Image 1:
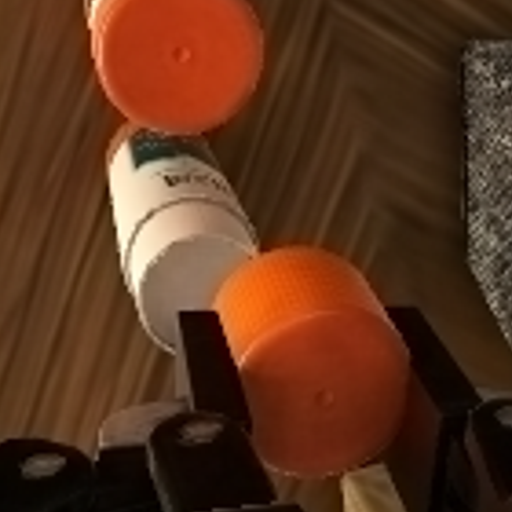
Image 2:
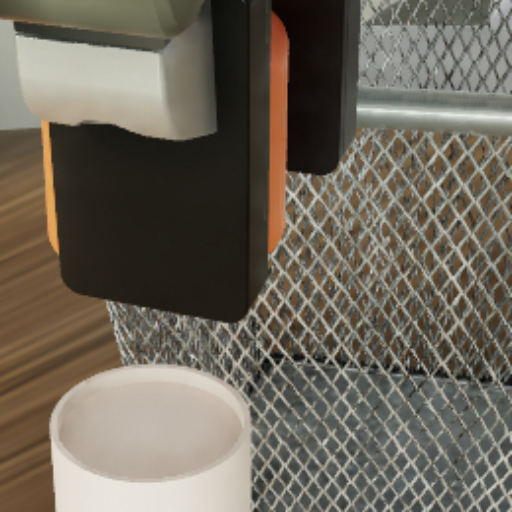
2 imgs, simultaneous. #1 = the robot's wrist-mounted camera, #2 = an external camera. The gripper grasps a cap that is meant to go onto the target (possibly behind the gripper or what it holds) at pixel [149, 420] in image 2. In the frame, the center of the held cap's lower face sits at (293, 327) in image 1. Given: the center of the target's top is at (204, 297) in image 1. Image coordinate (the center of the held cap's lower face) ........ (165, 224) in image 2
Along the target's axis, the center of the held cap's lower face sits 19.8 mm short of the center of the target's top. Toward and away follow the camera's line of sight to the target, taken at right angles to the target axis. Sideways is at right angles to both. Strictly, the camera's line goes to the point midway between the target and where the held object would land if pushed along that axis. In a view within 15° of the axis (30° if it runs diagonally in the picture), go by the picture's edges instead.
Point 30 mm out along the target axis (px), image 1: (228, 368)
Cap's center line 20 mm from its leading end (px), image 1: (318, 383)
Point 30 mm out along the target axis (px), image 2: (139, 199)
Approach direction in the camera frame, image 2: [0.11, 0.78, 0.61]
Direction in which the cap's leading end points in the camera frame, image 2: [0.09, 0.77, 0.63]
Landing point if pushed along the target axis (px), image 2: (170, 363)
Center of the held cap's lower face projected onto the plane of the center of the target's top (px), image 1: (271, 284)

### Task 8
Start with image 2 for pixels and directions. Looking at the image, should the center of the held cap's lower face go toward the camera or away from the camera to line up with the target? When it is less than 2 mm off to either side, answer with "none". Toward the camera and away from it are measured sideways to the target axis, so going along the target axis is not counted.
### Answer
Toward

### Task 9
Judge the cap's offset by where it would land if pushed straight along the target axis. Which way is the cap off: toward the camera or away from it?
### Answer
Away from the camera, 11.8 mm.

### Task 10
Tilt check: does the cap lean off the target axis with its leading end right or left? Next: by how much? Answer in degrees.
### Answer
Left, 1 degree

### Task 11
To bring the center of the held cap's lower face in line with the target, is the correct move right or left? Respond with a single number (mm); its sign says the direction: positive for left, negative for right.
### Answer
2.9

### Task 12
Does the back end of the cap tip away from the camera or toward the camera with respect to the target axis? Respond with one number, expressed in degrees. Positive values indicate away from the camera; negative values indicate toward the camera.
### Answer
-2

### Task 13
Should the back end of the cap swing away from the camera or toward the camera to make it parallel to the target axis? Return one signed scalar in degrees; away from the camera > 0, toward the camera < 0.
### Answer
2

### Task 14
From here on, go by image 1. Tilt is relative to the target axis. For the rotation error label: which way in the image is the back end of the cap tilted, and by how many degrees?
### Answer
Left, 2°

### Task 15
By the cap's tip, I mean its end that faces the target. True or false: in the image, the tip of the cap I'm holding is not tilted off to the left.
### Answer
True
